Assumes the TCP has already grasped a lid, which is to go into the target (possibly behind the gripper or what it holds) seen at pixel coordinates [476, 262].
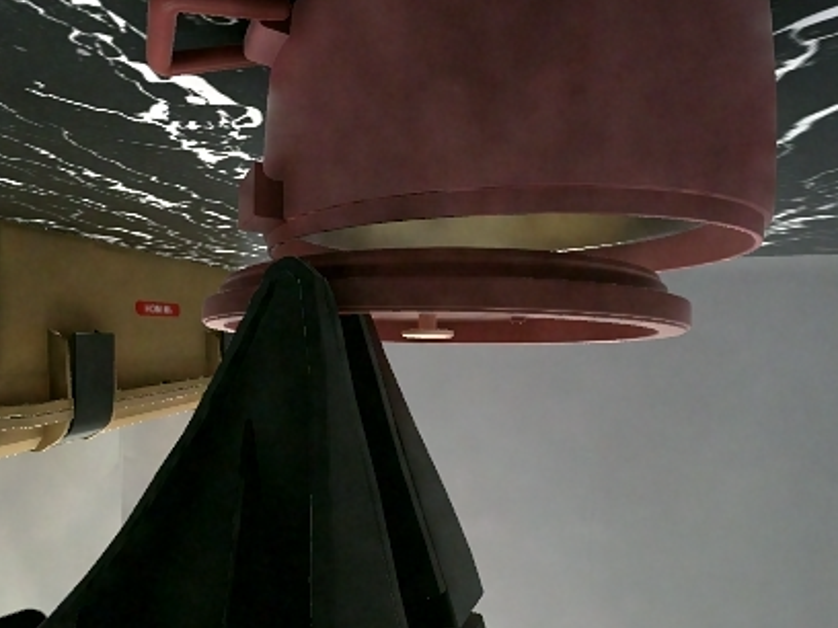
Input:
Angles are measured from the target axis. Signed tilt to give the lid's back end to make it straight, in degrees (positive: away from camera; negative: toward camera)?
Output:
+4°

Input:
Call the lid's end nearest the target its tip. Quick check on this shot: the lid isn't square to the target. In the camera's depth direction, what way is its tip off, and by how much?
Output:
Away from the camera, 4°

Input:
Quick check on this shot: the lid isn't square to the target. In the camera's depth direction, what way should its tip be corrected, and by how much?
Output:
Toward the camera, 4°

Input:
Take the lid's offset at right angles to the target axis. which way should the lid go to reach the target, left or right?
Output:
right
